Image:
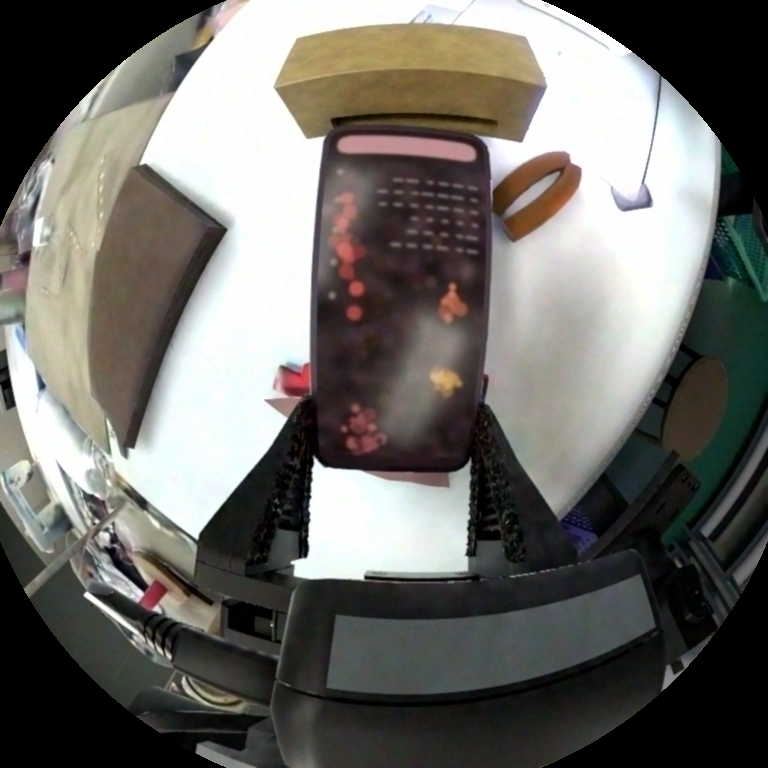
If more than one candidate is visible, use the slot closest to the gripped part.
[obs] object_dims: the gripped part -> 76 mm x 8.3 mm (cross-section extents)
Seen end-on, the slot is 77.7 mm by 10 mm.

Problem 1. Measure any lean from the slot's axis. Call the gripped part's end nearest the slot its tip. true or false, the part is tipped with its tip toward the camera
true

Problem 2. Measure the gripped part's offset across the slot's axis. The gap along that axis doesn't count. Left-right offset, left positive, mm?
3 mm

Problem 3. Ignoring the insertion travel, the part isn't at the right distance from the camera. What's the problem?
It's too far from the camera.

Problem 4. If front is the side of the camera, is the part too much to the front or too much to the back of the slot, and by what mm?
Too much to the back, 3 mm.

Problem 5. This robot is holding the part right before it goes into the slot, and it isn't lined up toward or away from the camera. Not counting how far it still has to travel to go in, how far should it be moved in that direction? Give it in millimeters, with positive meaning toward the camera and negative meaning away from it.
+3 mm

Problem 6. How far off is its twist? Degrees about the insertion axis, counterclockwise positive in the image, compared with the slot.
-7.3

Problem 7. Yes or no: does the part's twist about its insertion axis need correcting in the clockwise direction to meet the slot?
No
